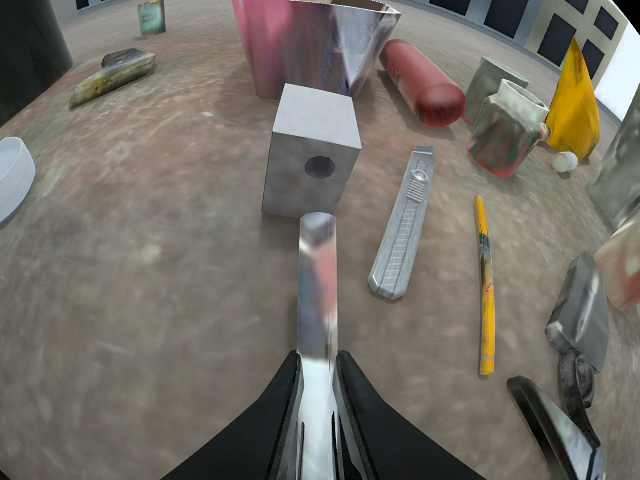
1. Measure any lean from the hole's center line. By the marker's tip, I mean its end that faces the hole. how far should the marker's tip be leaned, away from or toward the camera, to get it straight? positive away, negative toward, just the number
+13°
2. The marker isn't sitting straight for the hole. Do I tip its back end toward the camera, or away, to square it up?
Toward
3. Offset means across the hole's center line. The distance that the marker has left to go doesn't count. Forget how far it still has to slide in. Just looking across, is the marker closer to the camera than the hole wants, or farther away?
closer
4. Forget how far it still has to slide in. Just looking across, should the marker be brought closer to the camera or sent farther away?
farther away
